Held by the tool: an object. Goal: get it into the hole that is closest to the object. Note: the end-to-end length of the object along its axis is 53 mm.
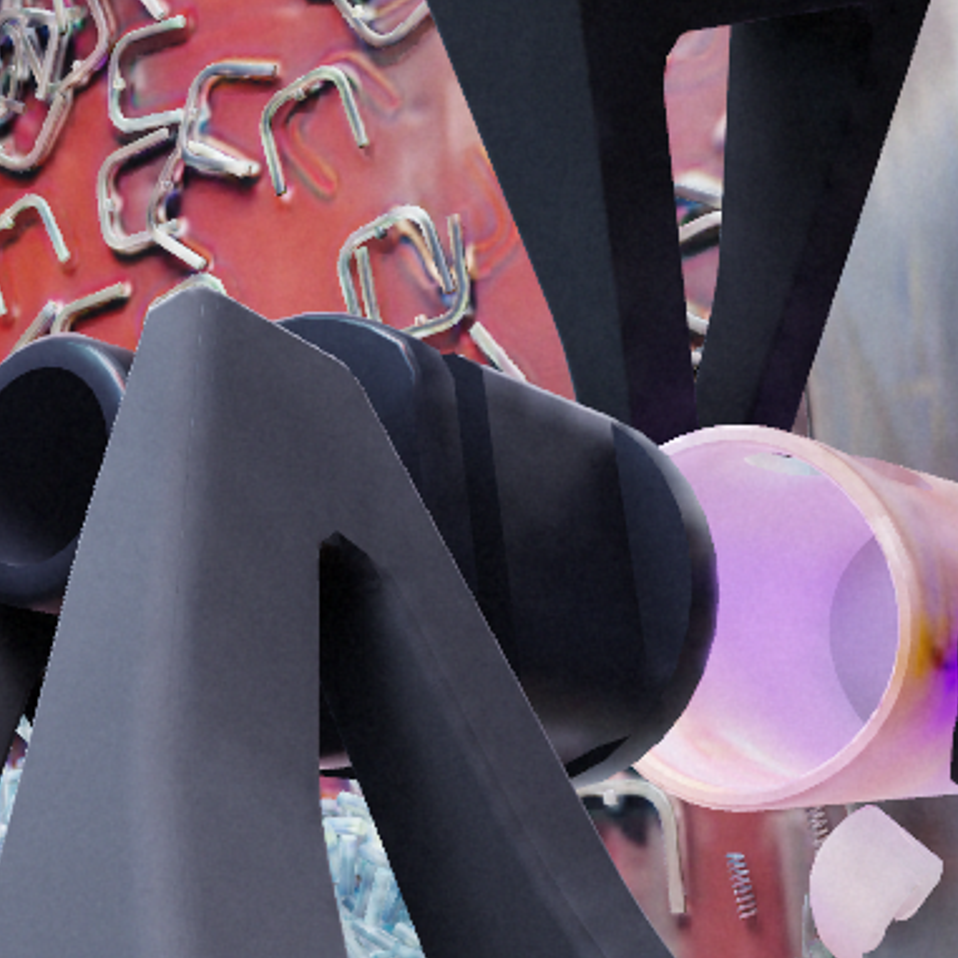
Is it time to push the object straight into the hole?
Not yet. Tilt the object's back end 4.2° toward the bottom of the picture, pivoting on its leading end. Shift the object 2 mm to the near side. Then slide it straight in.
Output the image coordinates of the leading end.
(550, 596)
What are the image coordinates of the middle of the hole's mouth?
(728, 613)
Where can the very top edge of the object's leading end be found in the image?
(572, 410)
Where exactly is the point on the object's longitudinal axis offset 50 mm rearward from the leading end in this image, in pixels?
(70, 474)
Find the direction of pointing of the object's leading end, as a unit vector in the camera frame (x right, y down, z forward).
[0.61, 0.27, 0.75]
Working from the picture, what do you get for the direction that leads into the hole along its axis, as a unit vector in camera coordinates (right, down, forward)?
[0.60, 0.20, 0.78]
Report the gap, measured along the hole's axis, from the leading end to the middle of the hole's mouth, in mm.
26 mm
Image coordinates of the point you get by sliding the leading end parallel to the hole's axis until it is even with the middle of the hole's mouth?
(702, 613)
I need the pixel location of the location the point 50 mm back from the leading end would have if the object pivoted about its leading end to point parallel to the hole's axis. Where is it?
(77, 546)
